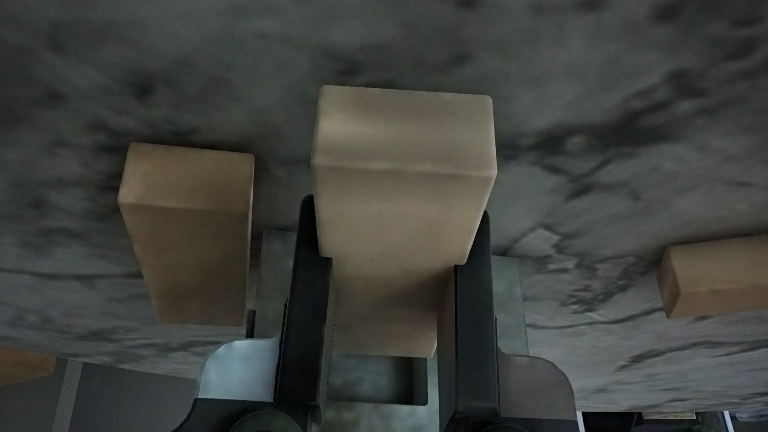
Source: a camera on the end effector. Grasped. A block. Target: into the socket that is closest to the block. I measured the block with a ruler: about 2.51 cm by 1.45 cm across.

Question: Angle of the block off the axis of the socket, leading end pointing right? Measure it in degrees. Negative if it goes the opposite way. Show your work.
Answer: Leading end at [381, 327]
50 mm back along its center line: [394, 221]
If it were straight, that would be at [446, 239]
The difference has a component of 50.6 px left
At about 5.56 px/mm, that's 50.6 / 5.56 = 9.1 mm
Its rear end leans asin(9.1 / 50) = 10° that way, so its leading end points right
So: +10

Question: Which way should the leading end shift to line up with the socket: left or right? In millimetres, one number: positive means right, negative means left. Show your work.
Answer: Leading end at [381, 327], socket at [370, 364]
Gap along the axis ≈ 7.0 mm
Pushed straight in, it lands at [375, 336]
Its miss has a component of 4.4 px right
Scale that way ≈ 3.88 px/mm
Offset = 4.4 / 3.88 = 1.1 mm
So: -1.1

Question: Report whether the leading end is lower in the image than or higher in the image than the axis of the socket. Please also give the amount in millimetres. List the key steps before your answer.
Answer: Leading end at [381, 327], socket at [370, 364]
Gap along the axis ≈ 7.0 mm
Pushed straight in, it lands at [375, 336]
Its miss has a component of 28.6 px up in the image
Scale that way ≈ 3.91 px/mm
Offset = 28.6 / 3.91 = 7.3 mm
So: Higher, 7.3 mm

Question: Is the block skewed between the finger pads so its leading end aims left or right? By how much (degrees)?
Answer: 0°

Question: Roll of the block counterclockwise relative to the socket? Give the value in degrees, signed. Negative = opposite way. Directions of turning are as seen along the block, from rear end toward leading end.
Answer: -2

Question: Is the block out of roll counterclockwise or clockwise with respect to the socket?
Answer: Clockwise

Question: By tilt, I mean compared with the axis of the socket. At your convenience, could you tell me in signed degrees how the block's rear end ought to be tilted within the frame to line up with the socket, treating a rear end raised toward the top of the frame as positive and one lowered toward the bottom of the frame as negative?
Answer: -3°

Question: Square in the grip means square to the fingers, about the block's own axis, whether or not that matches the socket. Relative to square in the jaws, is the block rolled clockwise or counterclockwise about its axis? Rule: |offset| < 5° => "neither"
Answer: neither

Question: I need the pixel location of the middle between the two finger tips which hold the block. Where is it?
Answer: [391, 225]

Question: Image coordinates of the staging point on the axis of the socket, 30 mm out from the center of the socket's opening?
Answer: [401, 327]

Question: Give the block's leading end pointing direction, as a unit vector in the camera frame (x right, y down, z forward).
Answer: [-0.05, 0.53, 0.85]

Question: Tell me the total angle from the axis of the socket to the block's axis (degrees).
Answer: 11°
